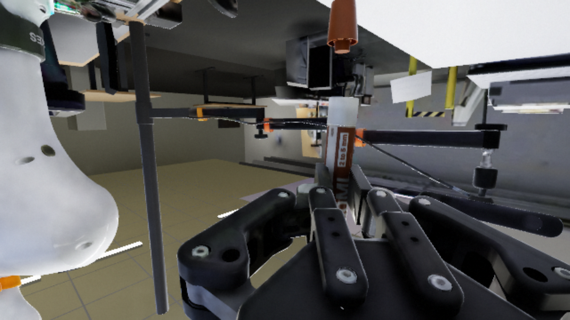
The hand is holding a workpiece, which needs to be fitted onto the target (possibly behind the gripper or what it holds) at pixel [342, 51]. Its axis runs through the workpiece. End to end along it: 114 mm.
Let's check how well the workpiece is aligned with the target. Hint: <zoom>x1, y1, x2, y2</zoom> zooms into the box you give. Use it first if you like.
<zoom>280, 10, 410, 140</zoom>
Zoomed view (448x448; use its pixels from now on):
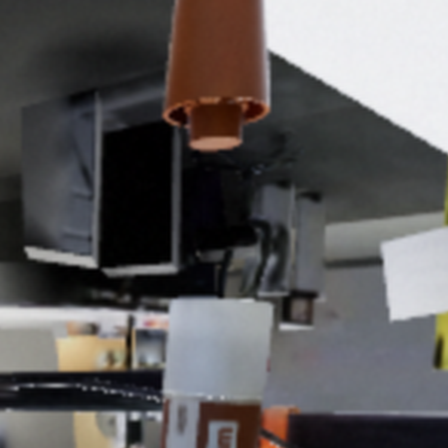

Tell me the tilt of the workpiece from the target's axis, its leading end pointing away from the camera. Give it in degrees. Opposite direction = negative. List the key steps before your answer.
If it were straight, the workpiece would be seen about 86° from end-on
It's seen about 87° from end-on
Its tail end leans 87 - 86 = 1° away from the camera, so its leading end points towards the camera
So: -1

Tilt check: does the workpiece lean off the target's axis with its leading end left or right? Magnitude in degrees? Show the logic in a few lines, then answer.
Leading end at [221, 301]
20 mm back along its center line: [211, 414]
If it were straight, that would be at [218, 414]
The difference has a component of 7.4 px left
At about 5.68 px/mm, that's 7.4 / 5.68 = 1.3 mm
Its tail end leans asin(1.3 / 20) = 4° that way, so its leading end points right
So: 4° right

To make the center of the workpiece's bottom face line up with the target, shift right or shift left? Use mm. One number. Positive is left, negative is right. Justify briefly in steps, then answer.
Leading end at [221, 301], target at [215, 143]
Gap along the axis ≈ 28.5 mm
Pushed straight on, it lands at [226, 132]
Its miss has a component of 11.3 px right
Scale that way ≈ 5.84 px/mm
Offset = 11.3 / 5.84 = 1.9 mm
So: 1.9

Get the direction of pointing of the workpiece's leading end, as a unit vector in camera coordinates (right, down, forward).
[0.05, -0.98, -0.19]
